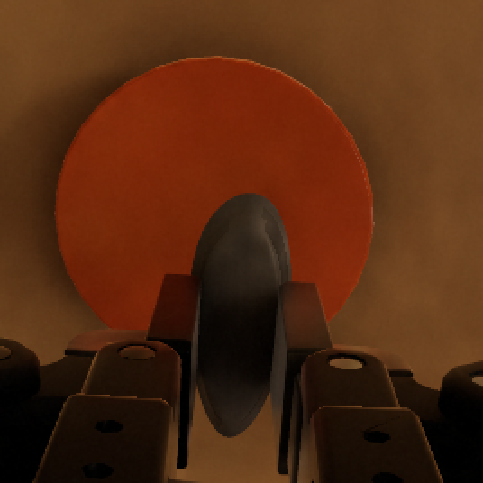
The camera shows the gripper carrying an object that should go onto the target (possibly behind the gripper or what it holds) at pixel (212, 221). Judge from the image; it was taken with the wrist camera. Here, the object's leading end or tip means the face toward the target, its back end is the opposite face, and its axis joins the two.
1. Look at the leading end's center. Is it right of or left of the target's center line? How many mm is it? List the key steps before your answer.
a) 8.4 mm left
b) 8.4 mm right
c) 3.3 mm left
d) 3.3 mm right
Leading end at (238, 322), target at (212, 221)
Gap along the axis ≈ 47.4 mm
Pushed straight on, it lands at (243, 252)
Its miss has a component of 34.9 px right
Scale that way ≈ 4.14 px/mm
Offset = 34.9 / 4.14 = 8.4 mm
=> b
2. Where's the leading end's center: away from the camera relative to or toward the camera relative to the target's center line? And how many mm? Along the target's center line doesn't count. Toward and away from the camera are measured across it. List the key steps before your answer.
Leading end at (238, 322), target at (212, 221)
Gap along the axis ≈ 47.4 mm
Pushed straight on, it lands at (243, 252)
Its miss has a component of 26.5 px away from the camera
Scale that way ≈ 3.99 px/mm
Offset = 26.5 / 3.99 = 6.6 mm
=> 6.6 mm away
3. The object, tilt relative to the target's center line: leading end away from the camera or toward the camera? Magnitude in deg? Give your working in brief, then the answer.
If it were straight, the object would be seen about 21° from end-on
It's seen about 22° from end-on
Its back end leans 22 - 21 = 1° away from the camera, so its leading end points toward the camera
=> 1° toward
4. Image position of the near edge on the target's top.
(234, 59)
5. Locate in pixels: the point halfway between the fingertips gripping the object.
(237, 336)
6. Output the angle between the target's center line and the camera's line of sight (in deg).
15
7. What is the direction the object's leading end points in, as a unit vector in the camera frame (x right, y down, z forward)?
[-0.02, -0.22, 0.97]
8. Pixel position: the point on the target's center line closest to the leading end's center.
(198, 283)
